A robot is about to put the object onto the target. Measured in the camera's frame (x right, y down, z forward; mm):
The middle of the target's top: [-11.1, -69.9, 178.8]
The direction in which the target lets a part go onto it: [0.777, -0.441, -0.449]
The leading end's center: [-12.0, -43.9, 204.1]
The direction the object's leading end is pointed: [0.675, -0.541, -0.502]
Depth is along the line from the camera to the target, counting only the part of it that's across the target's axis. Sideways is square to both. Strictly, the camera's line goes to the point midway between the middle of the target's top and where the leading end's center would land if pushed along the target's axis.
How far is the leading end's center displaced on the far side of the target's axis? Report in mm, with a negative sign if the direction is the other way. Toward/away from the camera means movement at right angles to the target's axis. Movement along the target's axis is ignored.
+9
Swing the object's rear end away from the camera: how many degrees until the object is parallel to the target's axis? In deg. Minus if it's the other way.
-1.3
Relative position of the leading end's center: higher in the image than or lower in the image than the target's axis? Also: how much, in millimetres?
26 mm lower
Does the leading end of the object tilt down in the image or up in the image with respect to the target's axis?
up
